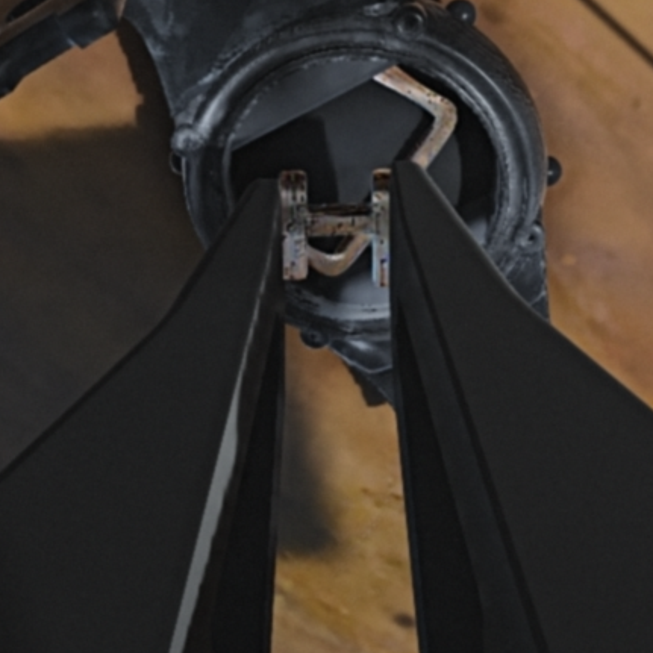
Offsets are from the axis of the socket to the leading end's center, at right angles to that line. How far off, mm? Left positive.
1.6 mm
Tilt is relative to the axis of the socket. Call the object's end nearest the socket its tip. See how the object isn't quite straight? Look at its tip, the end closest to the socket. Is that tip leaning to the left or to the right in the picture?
Left
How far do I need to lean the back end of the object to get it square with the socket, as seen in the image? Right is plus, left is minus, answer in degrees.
-4.8°
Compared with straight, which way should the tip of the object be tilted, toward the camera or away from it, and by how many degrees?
Toward the camera, 4.8°
